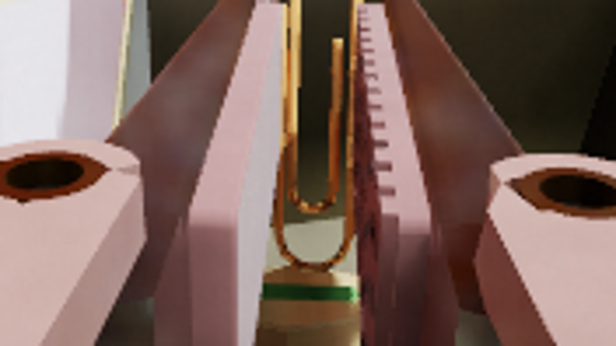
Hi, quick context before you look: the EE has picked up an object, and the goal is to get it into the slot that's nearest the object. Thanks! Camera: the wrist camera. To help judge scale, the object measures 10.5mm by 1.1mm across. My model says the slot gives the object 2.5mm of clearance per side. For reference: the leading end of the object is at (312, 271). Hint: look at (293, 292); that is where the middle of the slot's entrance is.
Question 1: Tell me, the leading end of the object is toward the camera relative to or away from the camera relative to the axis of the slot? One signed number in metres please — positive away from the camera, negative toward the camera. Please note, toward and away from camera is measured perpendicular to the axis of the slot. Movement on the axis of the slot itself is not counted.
0.0023
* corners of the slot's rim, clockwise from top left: (236, 282), (353, 286), (354, 301), (230, 297)
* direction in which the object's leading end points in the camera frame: [-0.02, 0.98, 0.19]
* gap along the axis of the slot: 0.0021 m
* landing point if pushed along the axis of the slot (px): (311, 287)
